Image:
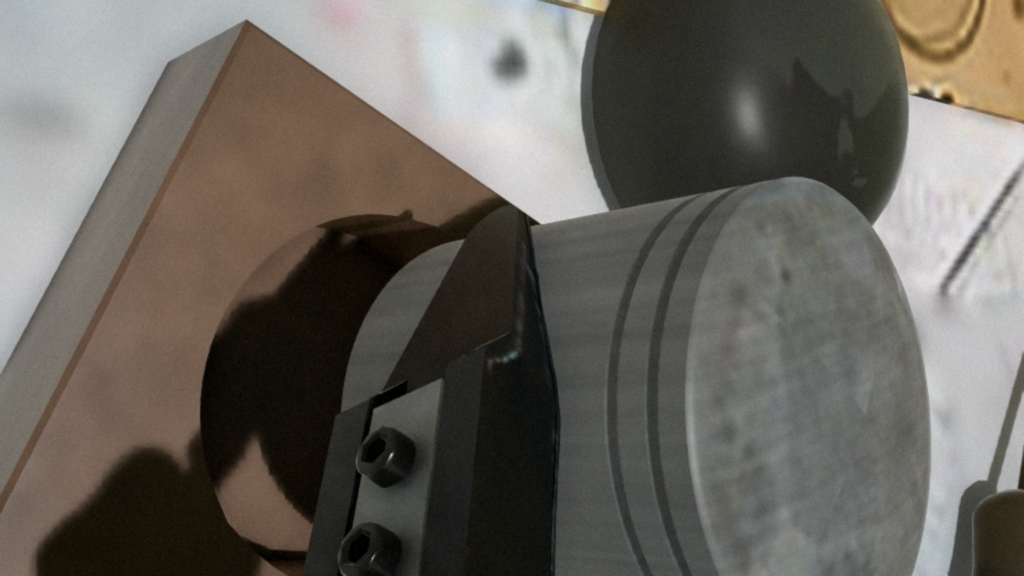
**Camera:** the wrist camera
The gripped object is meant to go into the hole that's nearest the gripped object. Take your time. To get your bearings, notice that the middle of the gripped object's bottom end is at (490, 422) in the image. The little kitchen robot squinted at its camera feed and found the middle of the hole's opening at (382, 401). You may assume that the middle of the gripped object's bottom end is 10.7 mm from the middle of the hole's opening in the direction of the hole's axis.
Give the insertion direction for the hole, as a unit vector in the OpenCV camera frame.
[-0.61, 0.02, 0.80]
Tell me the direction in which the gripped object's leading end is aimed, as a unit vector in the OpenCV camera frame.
[-0.72, 0.10, 0.69]
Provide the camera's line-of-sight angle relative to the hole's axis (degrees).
31°
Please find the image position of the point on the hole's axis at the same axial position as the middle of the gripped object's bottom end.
(421, 406)
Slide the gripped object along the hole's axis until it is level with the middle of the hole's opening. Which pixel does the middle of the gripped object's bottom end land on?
(449, 417)
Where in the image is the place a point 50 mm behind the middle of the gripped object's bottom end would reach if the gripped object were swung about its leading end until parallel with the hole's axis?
(760, 458)
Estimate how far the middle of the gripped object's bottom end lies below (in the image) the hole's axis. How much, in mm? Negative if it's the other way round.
1.0
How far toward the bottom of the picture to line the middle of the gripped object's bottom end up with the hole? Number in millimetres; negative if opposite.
-1.0
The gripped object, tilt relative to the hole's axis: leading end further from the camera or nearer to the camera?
nearer
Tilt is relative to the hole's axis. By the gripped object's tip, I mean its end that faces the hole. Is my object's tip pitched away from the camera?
No.
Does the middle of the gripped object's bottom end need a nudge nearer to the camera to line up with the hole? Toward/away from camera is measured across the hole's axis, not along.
yes
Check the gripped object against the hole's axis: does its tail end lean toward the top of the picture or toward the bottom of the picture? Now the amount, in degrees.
up, 6°
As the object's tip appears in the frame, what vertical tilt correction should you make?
Tip tilted up
